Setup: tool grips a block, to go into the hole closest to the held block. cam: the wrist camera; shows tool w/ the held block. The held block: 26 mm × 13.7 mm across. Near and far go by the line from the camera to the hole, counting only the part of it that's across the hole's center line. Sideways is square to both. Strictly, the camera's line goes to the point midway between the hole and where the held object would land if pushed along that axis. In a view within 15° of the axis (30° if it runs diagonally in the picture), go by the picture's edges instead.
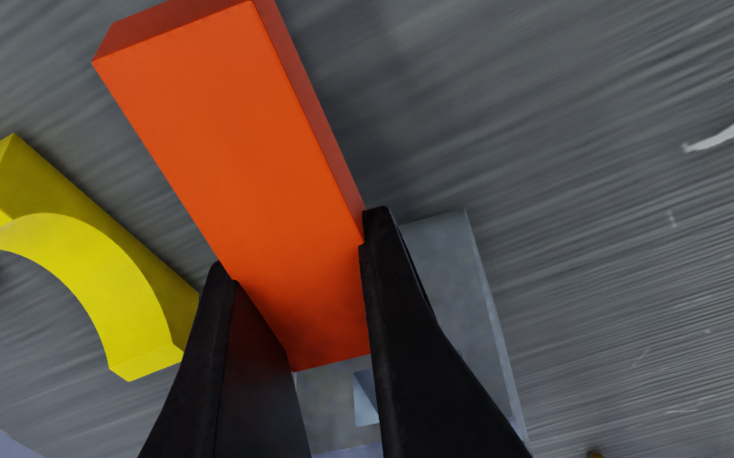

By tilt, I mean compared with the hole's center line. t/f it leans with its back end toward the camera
false

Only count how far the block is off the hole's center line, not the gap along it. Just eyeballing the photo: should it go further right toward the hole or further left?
It should go further right.

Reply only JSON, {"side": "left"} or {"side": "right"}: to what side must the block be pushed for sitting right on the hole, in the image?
{"side": "right"}

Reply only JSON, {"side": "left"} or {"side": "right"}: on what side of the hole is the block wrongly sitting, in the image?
{"side": "left"}
